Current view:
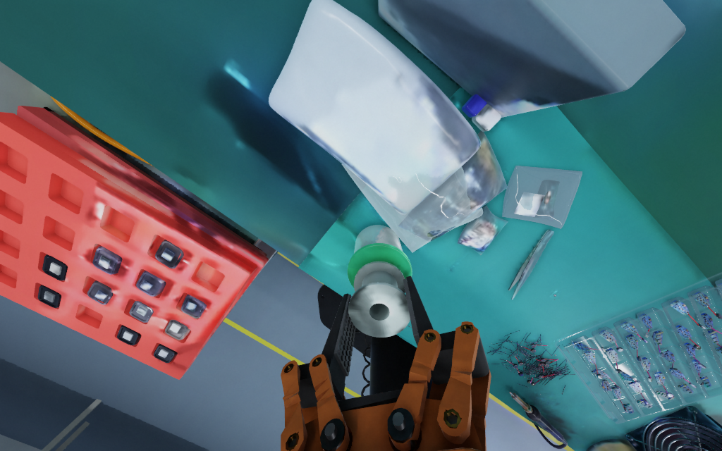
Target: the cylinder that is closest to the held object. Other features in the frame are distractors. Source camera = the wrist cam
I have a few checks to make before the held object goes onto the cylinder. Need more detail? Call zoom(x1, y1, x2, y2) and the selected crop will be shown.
zoom(320, 220, 430, 330)
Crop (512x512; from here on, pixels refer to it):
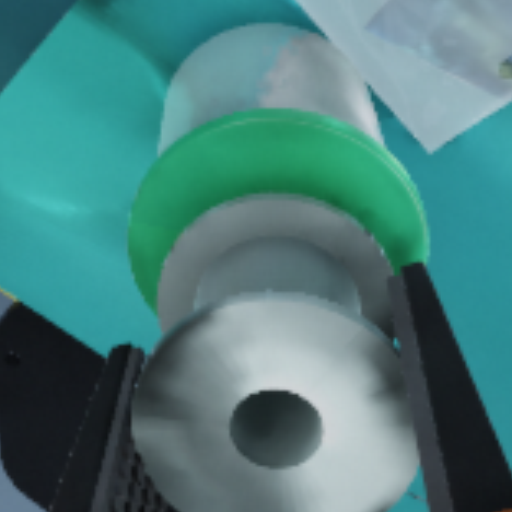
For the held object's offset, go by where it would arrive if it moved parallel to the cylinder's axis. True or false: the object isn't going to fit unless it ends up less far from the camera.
True
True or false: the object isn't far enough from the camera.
False
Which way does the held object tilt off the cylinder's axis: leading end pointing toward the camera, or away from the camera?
away
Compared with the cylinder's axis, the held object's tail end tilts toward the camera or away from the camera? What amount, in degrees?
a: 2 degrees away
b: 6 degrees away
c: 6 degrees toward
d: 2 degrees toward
c
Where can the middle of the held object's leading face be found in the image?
(276, 301)
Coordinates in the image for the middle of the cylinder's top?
(276, 251)
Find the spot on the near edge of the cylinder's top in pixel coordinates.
(272, 116)
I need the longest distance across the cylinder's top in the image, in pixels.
303 px
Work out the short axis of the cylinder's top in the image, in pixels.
253 px
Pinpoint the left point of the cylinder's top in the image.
(126, 253)
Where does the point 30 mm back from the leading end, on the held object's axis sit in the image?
(276, 393)
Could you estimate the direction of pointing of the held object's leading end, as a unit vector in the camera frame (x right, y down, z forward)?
[0.09, -0.28, 0.96]
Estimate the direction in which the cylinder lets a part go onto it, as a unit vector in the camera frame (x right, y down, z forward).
[0.06, -0.37, 0.93]
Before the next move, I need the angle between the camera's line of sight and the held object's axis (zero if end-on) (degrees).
32 degrees
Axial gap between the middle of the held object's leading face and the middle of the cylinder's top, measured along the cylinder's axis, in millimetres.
10.0 mm
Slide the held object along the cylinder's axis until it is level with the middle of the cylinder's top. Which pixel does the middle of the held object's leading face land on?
(276, 272)
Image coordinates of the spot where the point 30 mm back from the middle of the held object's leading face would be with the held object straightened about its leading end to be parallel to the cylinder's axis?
(279, 406)
